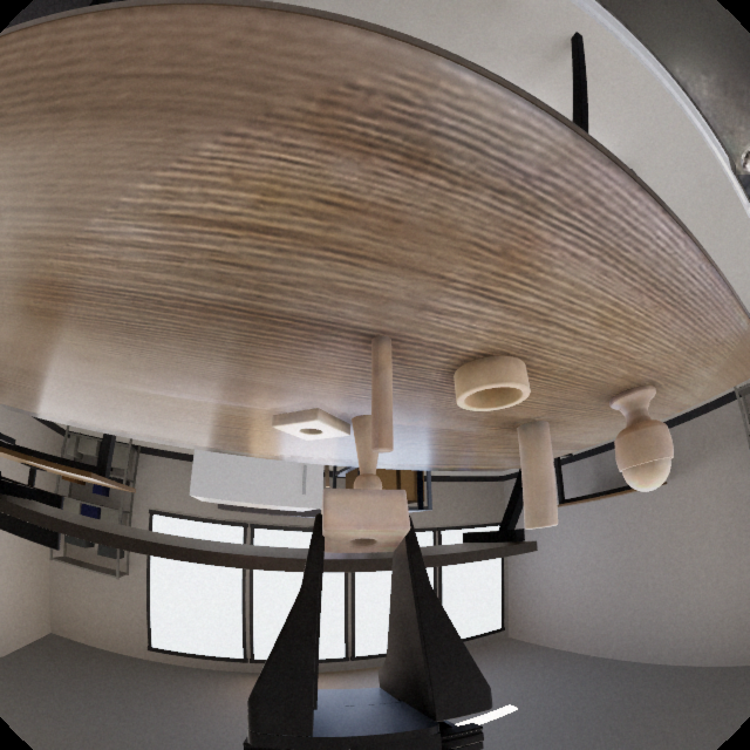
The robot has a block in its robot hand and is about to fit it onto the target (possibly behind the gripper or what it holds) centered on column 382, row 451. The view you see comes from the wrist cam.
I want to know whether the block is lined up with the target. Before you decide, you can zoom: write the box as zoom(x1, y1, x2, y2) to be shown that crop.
zoom(300, 400, 470, 570)
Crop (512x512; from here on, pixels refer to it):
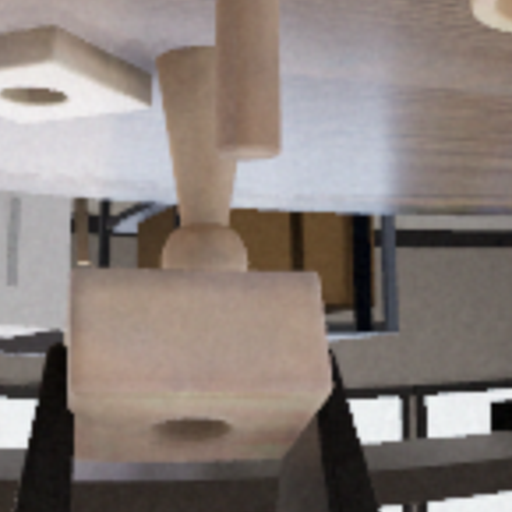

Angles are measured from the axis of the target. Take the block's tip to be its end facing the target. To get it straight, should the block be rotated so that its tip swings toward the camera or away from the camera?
Toward the camera

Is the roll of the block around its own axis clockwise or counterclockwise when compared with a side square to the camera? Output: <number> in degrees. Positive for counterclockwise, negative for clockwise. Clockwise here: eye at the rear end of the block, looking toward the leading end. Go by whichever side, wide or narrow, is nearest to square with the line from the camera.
-8

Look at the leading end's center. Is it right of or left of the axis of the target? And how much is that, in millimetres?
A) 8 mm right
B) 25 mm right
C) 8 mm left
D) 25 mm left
C

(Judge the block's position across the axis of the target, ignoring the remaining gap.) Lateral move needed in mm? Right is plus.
8 mm

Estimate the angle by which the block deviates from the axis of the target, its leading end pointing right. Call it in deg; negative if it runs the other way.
-4

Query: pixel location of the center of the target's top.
(248, 155)

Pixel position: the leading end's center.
(183, 317)

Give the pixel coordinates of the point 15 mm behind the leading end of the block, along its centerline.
(190, 426)

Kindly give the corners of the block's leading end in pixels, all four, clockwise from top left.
(69, 265), (323, 268), (276, 356), (62, 355)

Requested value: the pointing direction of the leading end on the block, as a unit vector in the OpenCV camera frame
[-0.07, -0.71, 0.70]

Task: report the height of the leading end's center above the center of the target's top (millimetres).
21 mm

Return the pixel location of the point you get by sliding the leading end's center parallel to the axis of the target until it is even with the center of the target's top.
(184, 159)
